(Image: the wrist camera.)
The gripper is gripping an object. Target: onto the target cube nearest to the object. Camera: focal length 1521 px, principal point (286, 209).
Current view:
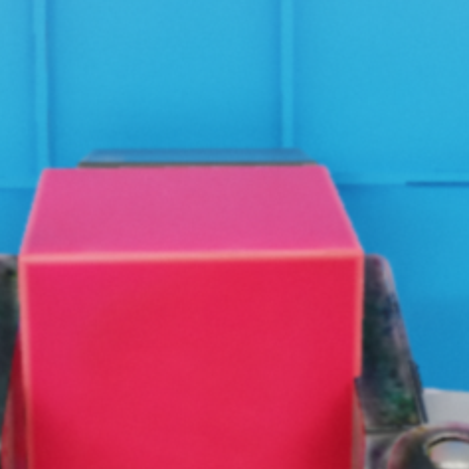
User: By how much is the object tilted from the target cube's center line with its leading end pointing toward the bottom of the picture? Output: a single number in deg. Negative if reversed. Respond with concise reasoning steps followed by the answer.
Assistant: Leading end at (186, 300)
30 mm back along its center line: (192, 394)
If it were straight, that would be at (185, 344)
The difference has a component of 51.5 px toward the bottom of the picture
At about 9.25 px/mm, that's 51.5 / 9.25 = 5.6 mm
Its rear end leans asin(5.6 / 30) = 11° that way, so its leading end points toward the top of the picture
Final answer: -11
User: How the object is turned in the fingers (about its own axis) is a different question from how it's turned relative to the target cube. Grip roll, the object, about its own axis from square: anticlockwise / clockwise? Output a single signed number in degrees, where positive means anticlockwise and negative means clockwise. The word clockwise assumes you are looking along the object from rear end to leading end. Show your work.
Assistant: Across its leading end, its midline runs from (46, 303) to (324, 298)
Square in the fingers, that would run from (46, 303) to (324, 297)
So it's rolled about 0°
Final answer: 0
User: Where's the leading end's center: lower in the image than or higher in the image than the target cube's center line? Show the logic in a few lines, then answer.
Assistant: Leading end at (186, 300), target cube at (198, 281)
Gap along the axis ≈ 29.6 mm
Pushed straight on, it lands at (186, 269)
Its miss has a component of 12.8 px toward the top of the picture
Scale that way ≈ 6.82 px/mm
Offset = 12.8 / 6.82 = 1.9 mm
Final answer: Higher
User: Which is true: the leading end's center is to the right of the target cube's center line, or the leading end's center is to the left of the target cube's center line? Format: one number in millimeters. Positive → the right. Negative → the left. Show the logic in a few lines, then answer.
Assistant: Leading end at (186, 300), target cube at (198, 281)
Gap along the axis ≈ 29.6 mm
Pushed straight on, it lands at (186, 269)
Its miss has a component of 12.1 px to the left
Scale that way ≈ 6.9 px/mm
Offset = 12.1 / 6.9 = 1.8 mm
Final answer: -1.8
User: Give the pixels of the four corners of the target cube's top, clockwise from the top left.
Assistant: (74, 161), (319, 159), (320, 399), (78, 403)
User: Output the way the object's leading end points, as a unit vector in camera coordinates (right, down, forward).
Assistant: [-0.09, -0.28, 0.96]
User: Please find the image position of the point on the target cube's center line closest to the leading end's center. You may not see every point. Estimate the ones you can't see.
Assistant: (200, 315)
